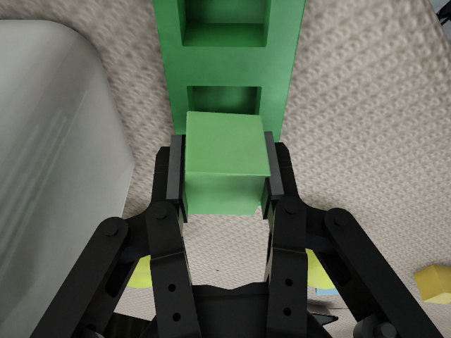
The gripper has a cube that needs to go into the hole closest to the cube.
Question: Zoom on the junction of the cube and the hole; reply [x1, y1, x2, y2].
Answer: [130, 30, 320, 220]
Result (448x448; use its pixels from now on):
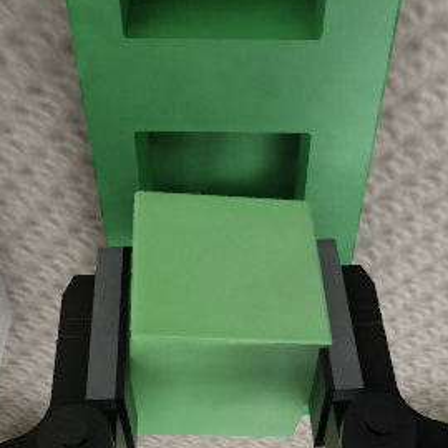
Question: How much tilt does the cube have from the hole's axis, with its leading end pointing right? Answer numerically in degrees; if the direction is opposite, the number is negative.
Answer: -4
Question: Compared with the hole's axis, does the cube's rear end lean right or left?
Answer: Right
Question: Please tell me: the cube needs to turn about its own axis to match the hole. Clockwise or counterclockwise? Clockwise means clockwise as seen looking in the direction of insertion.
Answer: Counterclockwise
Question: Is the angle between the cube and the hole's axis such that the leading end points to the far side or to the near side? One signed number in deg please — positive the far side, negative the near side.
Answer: -3
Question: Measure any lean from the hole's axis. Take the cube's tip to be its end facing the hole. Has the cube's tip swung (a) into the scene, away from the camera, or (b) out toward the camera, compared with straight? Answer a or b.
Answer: b
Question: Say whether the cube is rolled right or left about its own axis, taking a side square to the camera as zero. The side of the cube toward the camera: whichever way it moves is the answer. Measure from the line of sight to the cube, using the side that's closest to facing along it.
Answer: Right
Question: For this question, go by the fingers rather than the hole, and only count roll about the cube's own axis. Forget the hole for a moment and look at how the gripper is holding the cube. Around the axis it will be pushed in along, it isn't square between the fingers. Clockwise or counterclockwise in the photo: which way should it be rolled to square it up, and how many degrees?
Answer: counterclockwise, 7 degrees
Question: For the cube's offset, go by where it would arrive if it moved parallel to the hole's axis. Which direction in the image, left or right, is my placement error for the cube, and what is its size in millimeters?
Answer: Left, 2 mm
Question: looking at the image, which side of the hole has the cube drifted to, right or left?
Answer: left
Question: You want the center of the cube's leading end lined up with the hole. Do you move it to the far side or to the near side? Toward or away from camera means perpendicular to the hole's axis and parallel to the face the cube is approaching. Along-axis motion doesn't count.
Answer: Near side
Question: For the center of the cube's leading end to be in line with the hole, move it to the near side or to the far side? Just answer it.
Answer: Near side
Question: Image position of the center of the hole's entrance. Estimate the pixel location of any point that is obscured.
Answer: [222, 199]
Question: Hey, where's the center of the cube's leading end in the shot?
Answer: [213, 253]
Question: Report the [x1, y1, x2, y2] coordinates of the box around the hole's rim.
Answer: [133, 130, 311, 258]
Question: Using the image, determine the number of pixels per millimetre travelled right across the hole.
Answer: 4.3
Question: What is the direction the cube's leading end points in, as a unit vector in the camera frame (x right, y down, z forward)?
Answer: [-0.05, -0.81, 0.58]
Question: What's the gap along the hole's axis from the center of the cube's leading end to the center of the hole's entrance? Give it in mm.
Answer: 15 mm
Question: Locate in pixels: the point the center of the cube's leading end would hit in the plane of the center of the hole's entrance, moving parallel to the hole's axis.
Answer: [215, 207]
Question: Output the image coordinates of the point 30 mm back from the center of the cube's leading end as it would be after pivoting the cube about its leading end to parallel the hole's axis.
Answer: [210, 362]
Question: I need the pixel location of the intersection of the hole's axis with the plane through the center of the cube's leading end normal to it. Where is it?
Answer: [221, 244]
